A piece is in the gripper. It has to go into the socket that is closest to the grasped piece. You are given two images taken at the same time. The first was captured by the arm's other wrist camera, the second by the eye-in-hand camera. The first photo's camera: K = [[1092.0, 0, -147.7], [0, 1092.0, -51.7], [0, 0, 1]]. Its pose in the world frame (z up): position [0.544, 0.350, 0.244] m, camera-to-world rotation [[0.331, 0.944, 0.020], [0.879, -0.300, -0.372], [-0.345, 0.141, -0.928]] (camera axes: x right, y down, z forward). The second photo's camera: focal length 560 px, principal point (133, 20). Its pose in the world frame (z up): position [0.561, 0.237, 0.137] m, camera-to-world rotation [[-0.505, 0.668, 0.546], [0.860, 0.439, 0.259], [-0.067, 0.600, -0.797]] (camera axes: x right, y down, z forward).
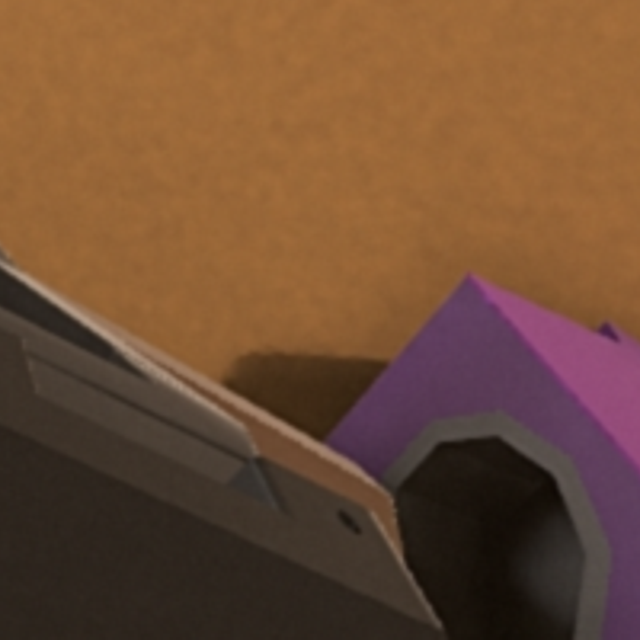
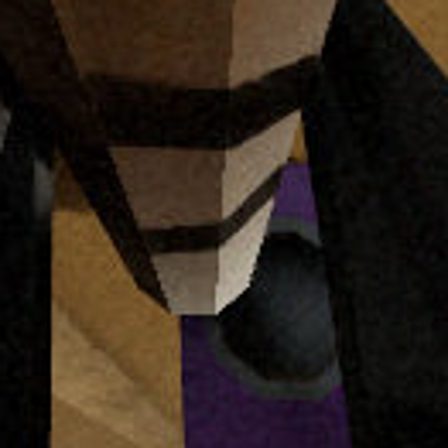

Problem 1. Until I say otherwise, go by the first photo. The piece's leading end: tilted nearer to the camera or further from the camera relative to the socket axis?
Nearer
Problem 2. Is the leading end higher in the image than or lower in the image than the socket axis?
Lower
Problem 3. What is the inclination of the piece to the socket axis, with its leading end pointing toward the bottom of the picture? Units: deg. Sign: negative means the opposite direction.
7
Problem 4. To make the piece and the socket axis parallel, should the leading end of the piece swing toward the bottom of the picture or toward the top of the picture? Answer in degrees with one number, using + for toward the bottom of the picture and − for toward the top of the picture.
-7
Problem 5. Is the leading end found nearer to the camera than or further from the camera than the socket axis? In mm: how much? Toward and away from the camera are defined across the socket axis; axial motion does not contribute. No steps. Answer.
25.2 mm further
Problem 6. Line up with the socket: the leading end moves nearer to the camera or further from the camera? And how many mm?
25.2 mm nearer
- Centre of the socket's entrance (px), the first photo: (476, 555)
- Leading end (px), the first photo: (327, 564)
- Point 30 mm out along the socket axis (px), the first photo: (328, 496)
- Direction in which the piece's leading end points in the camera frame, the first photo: [0.85, 0.51, 0.10]
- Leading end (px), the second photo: (190, 246)
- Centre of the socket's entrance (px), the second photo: (281, 302)
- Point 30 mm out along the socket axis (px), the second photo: (288, 300)
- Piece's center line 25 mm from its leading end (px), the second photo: (187, 222)
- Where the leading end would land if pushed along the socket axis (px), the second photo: (192, 248)
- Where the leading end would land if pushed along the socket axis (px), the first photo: (349, 572)
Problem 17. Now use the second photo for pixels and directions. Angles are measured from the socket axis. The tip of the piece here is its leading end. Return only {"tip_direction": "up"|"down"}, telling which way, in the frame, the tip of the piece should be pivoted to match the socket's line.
{"tip_direction": "up"}
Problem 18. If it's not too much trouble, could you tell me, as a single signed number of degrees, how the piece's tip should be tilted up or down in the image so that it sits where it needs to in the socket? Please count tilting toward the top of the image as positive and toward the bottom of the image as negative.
+7°
